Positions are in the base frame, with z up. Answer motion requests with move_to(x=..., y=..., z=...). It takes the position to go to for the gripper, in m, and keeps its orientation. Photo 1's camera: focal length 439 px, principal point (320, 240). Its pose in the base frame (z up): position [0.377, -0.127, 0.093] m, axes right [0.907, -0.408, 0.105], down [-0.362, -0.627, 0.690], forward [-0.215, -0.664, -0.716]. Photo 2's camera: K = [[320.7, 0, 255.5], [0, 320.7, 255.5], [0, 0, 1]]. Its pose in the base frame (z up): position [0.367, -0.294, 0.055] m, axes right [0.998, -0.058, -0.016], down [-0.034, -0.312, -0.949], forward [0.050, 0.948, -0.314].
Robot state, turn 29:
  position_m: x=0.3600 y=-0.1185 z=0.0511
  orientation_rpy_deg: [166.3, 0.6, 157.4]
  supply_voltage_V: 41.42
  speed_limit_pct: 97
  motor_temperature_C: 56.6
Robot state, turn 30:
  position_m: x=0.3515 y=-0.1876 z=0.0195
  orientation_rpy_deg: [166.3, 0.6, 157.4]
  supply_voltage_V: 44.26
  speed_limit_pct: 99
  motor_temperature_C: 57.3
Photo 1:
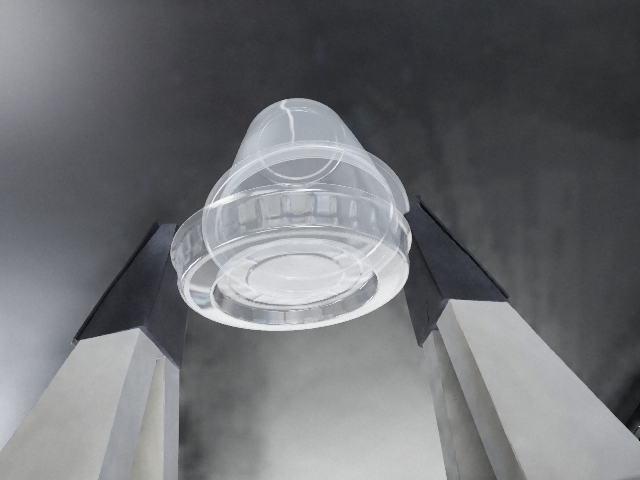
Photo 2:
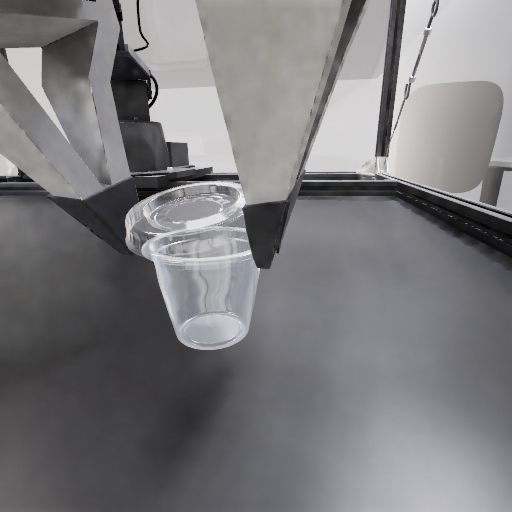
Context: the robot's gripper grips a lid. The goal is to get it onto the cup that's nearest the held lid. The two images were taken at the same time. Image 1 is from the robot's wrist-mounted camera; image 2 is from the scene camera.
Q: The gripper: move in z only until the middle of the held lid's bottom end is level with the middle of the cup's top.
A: move_to(x=0.3515, y=-0.1876, z=0.0136)

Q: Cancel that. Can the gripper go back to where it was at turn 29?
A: move_to(x=0.3600, y=-0.1185, z=0.0511)
